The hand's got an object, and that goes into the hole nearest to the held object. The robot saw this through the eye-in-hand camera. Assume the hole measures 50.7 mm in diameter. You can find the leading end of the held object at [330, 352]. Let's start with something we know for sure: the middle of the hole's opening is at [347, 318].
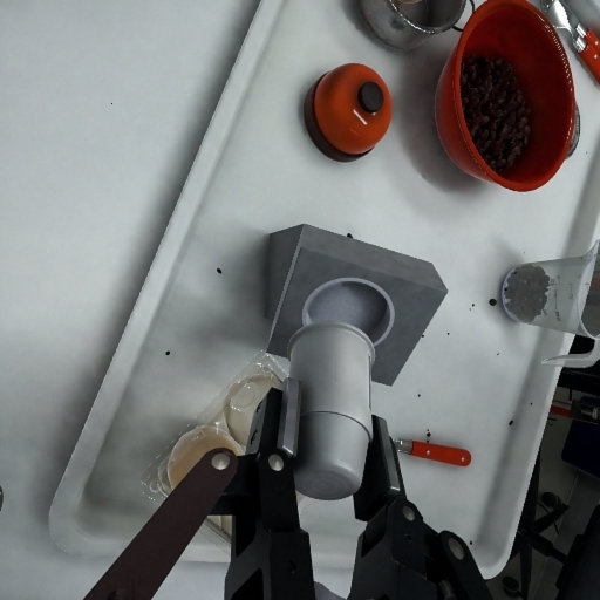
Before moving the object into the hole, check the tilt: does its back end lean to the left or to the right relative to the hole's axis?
left

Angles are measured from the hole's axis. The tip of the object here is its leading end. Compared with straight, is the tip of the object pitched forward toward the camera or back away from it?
The tip is pitched forward toward the camera.

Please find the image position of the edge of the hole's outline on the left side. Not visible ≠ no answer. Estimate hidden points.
[306, 320]

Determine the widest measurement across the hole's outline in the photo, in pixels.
84 px

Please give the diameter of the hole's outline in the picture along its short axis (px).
69 px

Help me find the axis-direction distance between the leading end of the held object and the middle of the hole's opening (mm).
32.7 mm

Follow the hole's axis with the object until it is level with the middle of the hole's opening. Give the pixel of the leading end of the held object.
[330, 318]

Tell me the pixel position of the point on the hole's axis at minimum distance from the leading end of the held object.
[351, 352]

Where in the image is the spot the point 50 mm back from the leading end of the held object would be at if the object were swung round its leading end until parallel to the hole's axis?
[332, 429]

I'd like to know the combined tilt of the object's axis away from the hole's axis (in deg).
6 degrees
